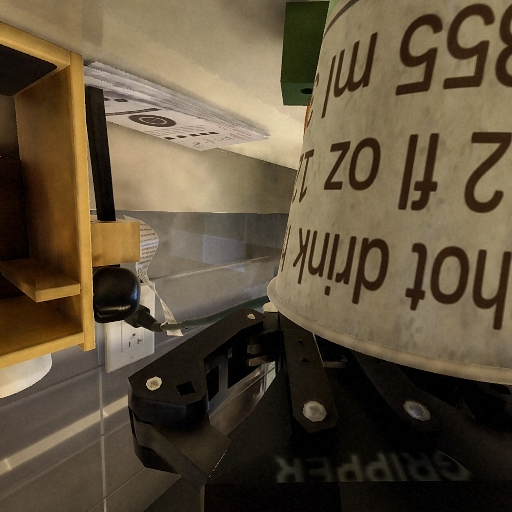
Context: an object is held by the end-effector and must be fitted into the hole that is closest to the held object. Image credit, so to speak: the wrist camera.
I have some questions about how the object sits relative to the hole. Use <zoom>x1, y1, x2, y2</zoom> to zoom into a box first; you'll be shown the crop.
<zoom>270, 40, 370, 140</zoom>
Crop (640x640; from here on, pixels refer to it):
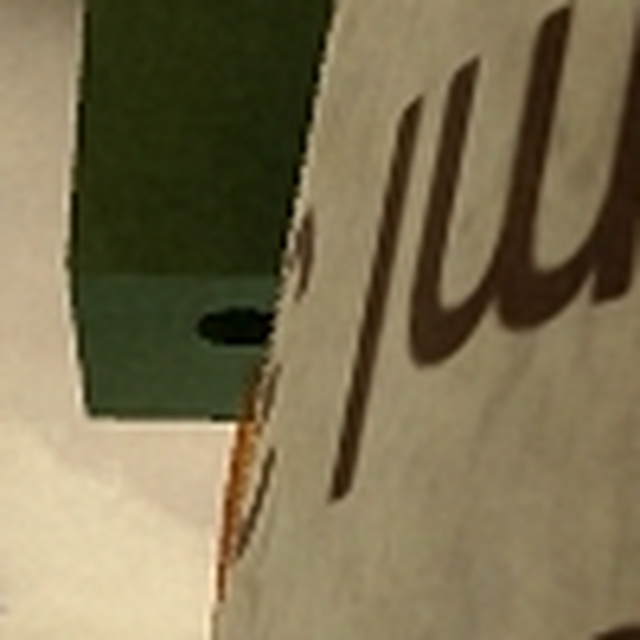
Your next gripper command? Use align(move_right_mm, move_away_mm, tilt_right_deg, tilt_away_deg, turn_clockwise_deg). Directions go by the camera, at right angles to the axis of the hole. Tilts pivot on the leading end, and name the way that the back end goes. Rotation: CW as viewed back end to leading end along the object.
align(-2.6, -1.8, 0, -6, 0)
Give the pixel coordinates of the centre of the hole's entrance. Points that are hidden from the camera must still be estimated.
(240, 328)
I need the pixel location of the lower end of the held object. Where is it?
(273, 361)
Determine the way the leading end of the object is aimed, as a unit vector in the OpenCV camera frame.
[0.04, -0.96, -0.29]
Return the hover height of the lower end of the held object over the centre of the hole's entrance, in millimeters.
1.6
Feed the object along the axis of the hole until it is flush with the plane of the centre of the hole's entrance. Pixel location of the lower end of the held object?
(275, 338)
